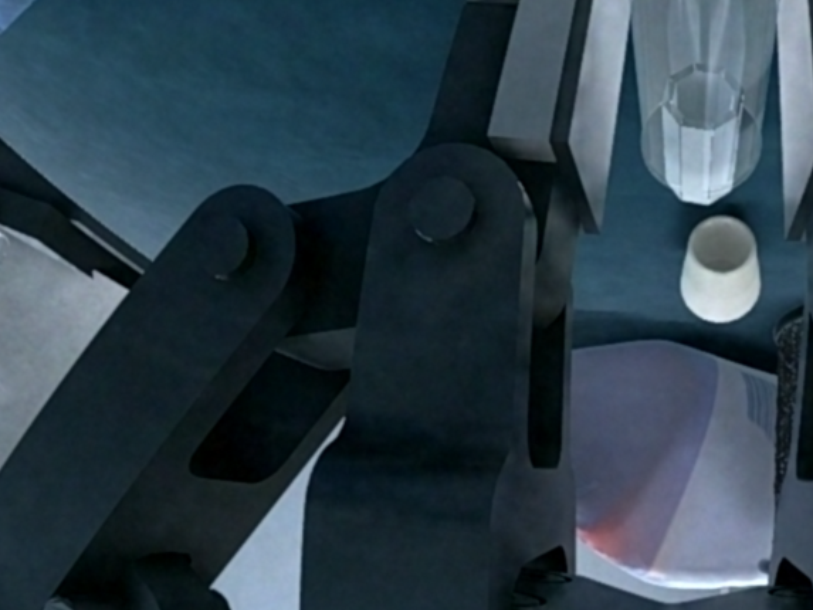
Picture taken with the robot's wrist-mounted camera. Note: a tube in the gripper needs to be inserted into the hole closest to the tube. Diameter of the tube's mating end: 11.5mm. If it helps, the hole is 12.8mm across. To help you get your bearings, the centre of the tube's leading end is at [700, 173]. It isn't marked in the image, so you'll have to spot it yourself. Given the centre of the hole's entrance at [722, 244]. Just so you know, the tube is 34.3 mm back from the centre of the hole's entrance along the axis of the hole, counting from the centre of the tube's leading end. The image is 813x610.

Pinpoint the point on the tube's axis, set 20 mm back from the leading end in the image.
[702, 112]
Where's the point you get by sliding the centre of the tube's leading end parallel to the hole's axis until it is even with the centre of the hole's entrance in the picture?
[702, 248]
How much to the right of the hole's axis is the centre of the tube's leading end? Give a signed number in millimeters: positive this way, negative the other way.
-4.2
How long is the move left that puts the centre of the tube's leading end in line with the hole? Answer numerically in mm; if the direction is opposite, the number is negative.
-4.2
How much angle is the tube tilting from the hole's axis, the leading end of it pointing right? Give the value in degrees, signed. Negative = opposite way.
-1
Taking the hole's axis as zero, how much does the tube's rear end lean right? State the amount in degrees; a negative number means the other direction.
1
